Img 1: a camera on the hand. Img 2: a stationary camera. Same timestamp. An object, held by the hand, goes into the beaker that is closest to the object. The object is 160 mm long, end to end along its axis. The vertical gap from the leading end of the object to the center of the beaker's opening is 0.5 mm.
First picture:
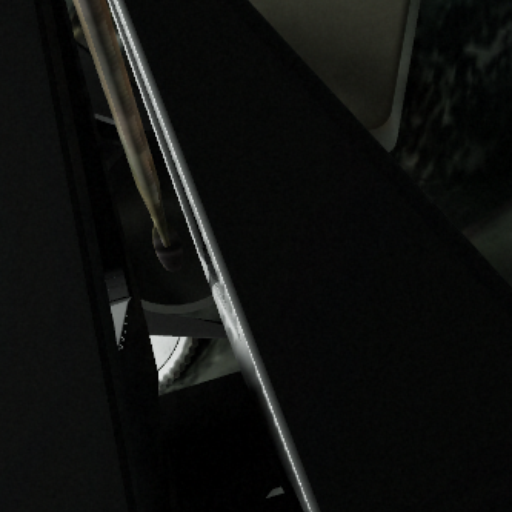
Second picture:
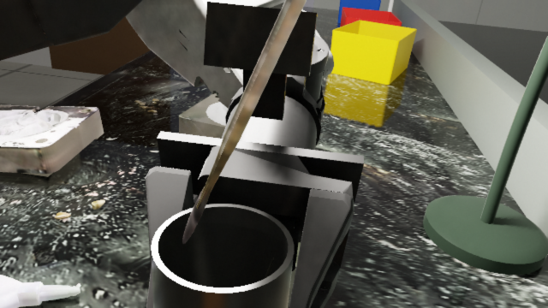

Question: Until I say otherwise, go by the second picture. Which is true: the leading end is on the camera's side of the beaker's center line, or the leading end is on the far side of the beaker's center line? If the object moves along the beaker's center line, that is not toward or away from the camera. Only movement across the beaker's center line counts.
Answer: Camera's side
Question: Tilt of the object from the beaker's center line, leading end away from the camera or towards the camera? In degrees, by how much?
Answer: 9° away
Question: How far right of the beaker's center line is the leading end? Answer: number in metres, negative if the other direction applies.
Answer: -0.0133
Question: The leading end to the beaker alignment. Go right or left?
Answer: Right
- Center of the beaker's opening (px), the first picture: [172, 217]
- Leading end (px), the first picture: [176, 272]
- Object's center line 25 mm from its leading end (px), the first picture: [161, 225]
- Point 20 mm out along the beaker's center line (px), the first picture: [146, 204]
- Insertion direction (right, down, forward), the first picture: [0.29, 0.23, 0.93]
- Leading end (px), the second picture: [182, 243]
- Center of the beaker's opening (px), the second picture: [224, 242]
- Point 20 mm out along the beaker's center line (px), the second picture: [226, 189]
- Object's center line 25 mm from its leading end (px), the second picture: [208, 185]
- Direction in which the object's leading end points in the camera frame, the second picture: [-0.41, 0.77, 0.49]
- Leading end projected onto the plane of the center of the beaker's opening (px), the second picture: [182, 244]
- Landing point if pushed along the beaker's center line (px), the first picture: [176, 272]
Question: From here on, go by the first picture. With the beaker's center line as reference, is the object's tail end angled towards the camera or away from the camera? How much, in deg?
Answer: 1° towards
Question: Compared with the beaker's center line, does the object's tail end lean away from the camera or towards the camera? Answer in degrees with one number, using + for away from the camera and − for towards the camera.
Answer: -1
